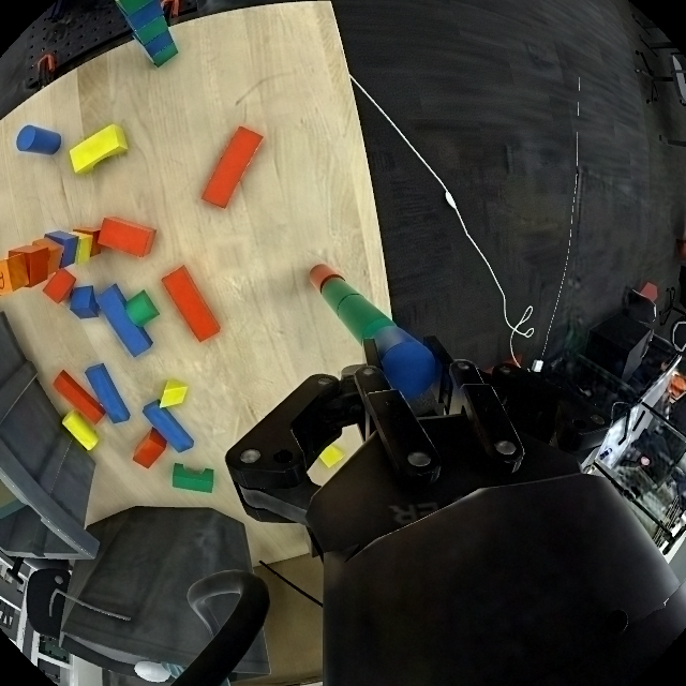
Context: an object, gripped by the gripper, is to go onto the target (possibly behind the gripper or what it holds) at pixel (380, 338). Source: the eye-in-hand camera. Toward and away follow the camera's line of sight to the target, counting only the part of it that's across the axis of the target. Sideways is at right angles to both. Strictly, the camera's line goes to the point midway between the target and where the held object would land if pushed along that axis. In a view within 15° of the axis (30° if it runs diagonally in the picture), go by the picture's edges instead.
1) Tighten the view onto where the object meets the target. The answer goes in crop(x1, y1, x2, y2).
crop(300, 300, 450, 450)
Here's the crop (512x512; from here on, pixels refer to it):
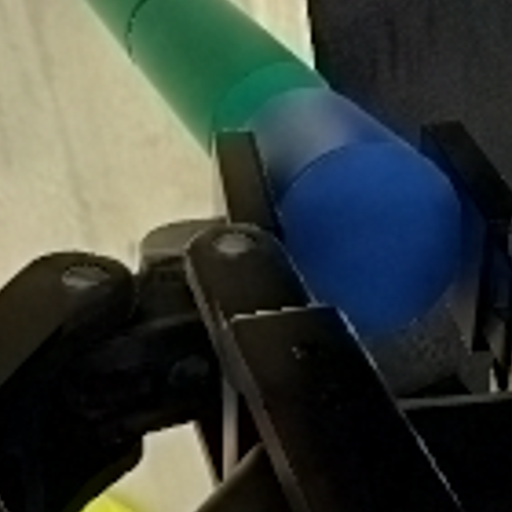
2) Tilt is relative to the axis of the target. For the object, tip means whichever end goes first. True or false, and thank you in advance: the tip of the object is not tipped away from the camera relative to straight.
False
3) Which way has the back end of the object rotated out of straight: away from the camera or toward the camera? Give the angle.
Toward the camera, 23°
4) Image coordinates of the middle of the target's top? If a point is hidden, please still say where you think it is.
(274, 129)
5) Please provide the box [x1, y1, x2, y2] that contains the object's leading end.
[233, 88, 379, 232]
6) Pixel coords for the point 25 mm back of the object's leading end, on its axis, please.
(328, 189)
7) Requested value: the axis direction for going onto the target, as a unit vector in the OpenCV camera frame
[-0.29, -0.42, 0.86]
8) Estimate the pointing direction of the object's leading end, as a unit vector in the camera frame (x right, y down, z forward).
[0.00, -0.18, 0.98]
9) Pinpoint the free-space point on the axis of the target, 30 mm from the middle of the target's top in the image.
(337, 194)
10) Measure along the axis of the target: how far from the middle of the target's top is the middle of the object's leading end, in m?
0.0153 m
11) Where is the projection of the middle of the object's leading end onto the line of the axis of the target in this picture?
(305, 160)
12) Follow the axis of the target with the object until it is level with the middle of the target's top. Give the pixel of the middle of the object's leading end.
(276, 129)
